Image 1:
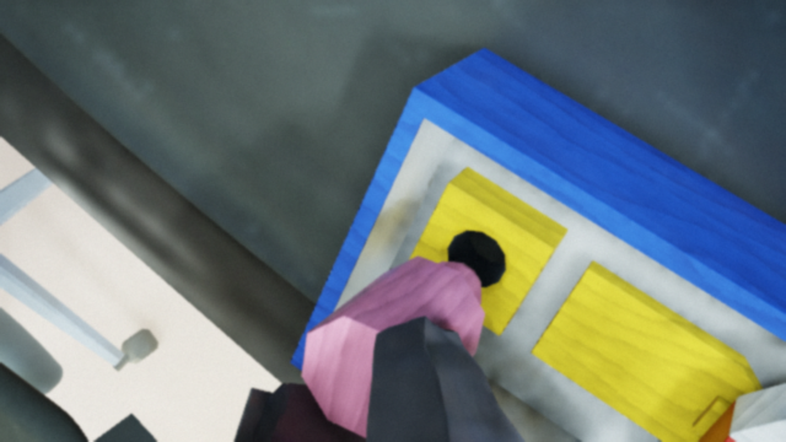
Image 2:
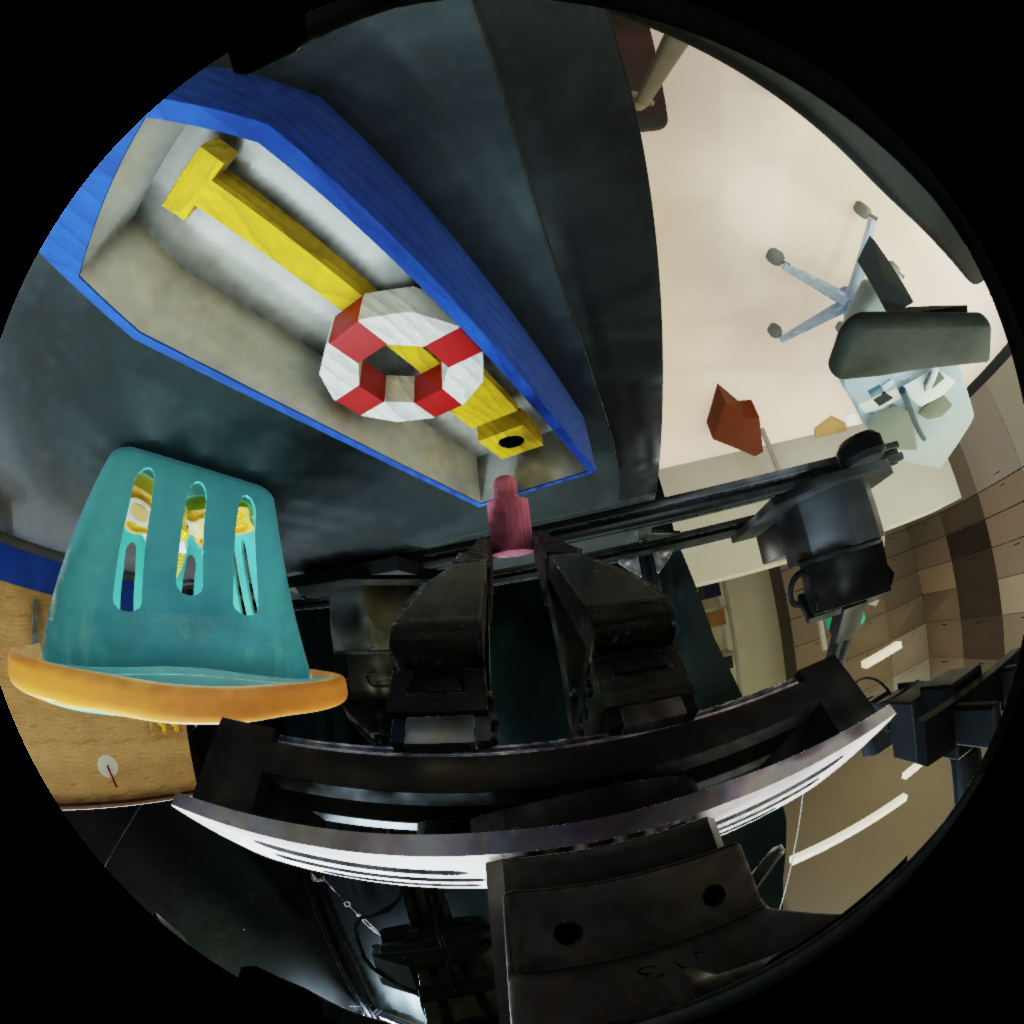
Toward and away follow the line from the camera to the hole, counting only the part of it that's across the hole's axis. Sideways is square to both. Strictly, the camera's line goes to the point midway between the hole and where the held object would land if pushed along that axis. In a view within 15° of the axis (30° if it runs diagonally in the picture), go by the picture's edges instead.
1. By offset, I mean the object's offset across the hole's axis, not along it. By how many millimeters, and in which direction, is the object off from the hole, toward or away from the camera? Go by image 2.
0.6 mm away from the camera

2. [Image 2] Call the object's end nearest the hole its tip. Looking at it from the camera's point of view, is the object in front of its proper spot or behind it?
behind

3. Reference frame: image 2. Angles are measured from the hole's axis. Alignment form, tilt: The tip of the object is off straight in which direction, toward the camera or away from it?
The tip is off straight by 3.1° toward the camera.

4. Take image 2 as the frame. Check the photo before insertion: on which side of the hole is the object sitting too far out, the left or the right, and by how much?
The left, 5.2 mm
